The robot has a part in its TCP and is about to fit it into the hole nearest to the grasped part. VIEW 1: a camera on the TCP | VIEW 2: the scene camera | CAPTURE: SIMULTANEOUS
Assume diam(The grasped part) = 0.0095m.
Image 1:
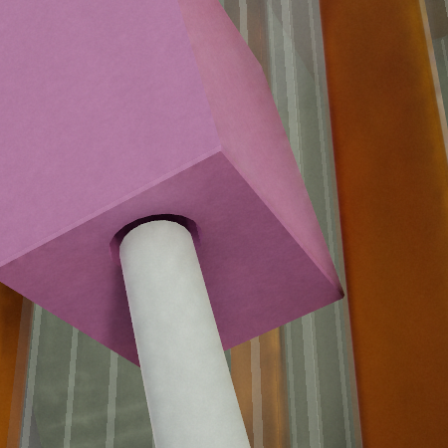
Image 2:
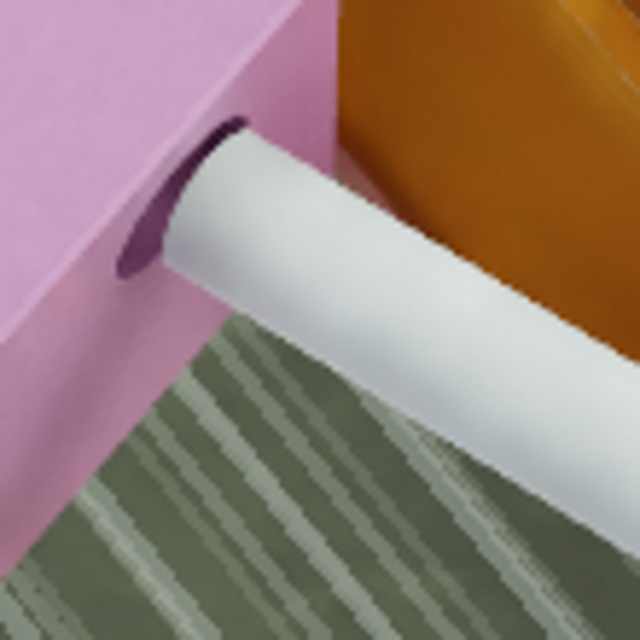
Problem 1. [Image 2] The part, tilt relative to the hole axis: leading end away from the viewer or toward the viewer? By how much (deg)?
7° away
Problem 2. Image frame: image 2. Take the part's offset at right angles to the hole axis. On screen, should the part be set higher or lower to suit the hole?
lower
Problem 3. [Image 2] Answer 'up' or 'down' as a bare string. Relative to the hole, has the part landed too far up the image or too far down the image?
up
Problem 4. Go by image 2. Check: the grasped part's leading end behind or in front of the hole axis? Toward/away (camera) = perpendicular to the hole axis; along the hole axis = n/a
In front
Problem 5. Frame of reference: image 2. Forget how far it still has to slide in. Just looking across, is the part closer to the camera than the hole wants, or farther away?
closer
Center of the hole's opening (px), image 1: (156, 244)
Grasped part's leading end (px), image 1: (156, 248)
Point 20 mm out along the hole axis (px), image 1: (185, 378)
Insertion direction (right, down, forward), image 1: [-0.21, -0.81, 0.54]
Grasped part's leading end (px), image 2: (209, 199)
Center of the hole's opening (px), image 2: (181, 196)
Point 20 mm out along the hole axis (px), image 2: (439, 398)
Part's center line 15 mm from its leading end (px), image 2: (413, 324)
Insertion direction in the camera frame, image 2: [-0.78, -0.59, 0.23]
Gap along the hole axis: 1.7 mm
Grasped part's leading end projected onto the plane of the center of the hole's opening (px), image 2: (187, 181)
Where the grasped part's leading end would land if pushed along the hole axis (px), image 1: (154, 237)
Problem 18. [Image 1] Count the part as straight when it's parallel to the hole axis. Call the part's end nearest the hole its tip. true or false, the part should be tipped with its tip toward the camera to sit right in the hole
true
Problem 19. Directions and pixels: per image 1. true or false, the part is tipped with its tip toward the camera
false
